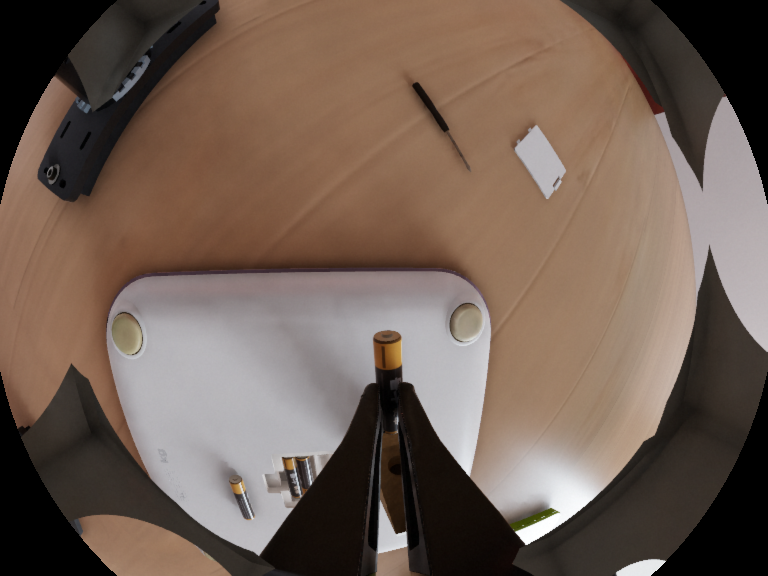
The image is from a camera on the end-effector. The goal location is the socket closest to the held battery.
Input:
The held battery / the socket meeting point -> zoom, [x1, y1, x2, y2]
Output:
[330, 350, 520, 540]
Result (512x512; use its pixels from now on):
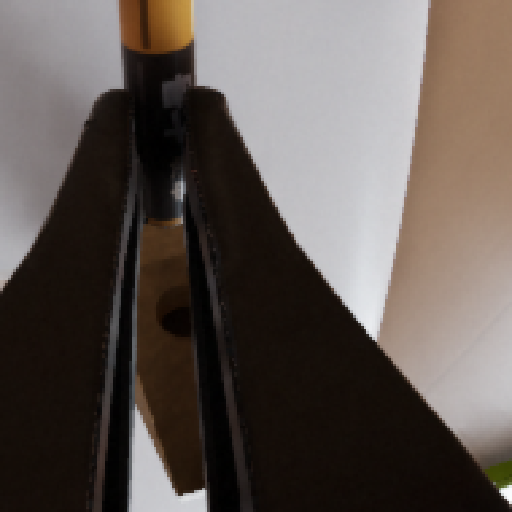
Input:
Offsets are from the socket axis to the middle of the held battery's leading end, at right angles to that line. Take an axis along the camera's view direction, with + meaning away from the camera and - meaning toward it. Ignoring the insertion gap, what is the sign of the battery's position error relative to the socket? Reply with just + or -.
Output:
+
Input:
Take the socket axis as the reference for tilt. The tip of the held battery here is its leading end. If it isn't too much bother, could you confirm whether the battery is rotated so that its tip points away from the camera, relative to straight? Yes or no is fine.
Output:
No
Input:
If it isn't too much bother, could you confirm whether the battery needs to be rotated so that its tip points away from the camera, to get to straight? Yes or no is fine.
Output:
Yes
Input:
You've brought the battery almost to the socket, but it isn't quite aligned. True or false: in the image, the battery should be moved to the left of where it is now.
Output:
False
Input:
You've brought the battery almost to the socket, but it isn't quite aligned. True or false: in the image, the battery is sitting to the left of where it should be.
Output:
True
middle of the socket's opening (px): (184, 310)
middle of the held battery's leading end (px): (165, 208)
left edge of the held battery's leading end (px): (133, 209)
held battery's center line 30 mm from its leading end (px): (158, 51)
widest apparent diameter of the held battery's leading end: 64 px
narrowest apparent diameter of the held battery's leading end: 42 px
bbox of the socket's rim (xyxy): [155, 284, 214, 336]
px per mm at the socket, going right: 5.5
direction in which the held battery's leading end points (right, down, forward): [0.05, 0.97, 0.24]
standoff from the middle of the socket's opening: 28.1 mm
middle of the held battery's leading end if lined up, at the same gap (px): (182, 254)
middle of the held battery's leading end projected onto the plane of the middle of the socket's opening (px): (170, 270)
